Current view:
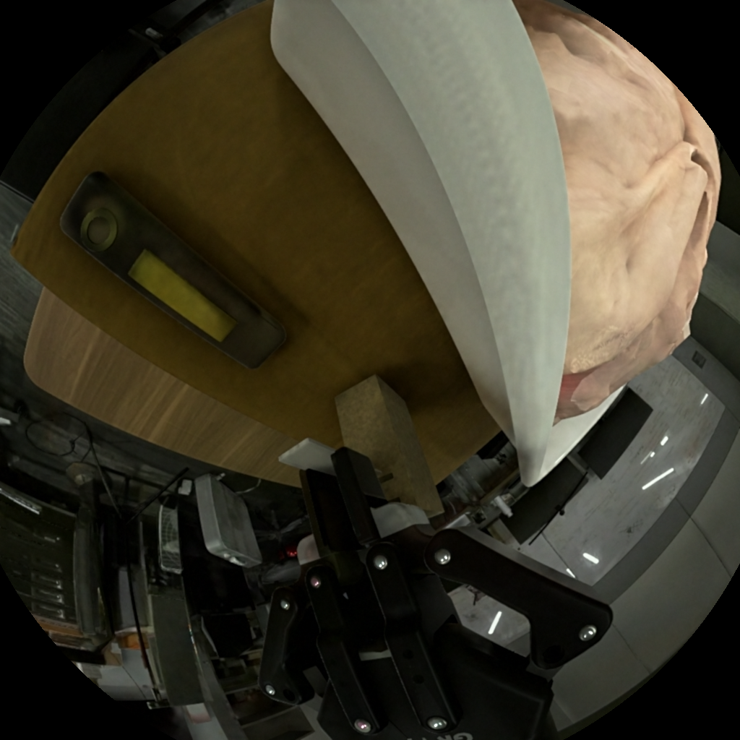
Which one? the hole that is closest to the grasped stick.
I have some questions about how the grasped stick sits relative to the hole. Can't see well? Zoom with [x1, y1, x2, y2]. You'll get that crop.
[290, 400, 430, 540]
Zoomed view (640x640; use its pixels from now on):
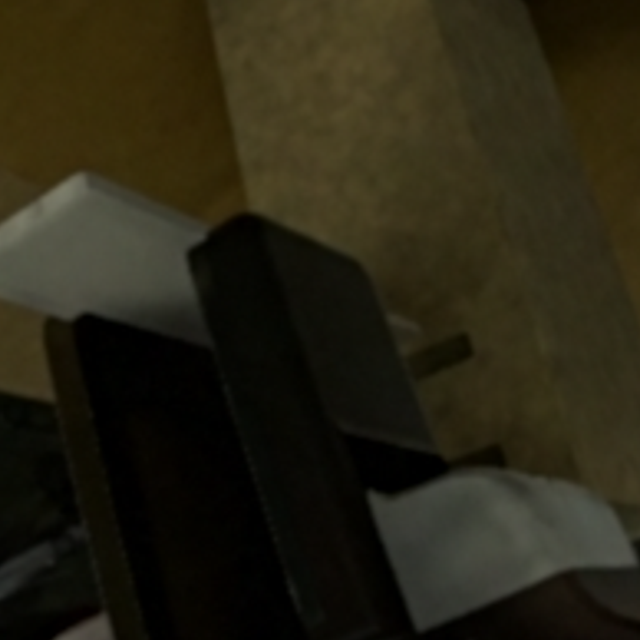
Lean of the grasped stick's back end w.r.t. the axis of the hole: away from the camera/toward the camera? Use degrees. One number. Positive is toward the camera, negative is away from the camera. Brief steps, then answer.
If it were straight, the grasped stick would be seen about 31° from end-on
It's seen about 31° from end-on
Its back end leans 31 - 31 = 0°
=> 0
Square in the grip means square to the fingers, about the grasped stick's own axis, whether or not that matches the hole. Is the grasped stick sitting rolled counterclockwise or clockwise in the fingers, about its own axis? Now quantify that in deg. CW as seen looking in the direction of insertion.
Counterclockwise, 1°
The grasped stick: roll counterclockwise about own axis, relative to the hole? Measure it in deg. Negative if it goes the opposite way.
7
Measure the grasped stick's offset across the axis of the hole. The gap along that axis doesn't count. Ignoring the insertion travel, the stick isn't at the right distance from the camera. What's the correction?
Bring it closer to the camera.
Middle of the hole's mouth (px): (406, 371)
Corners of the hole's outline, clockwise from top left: (340, 382), (467, 329), (475, 358), (346, 410)
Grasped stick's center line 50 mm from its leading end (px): (65, 244)
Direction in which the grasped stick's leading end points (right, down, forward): [0.50, 0.46, 0.73]
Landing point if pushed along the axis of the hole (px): (387, 358)
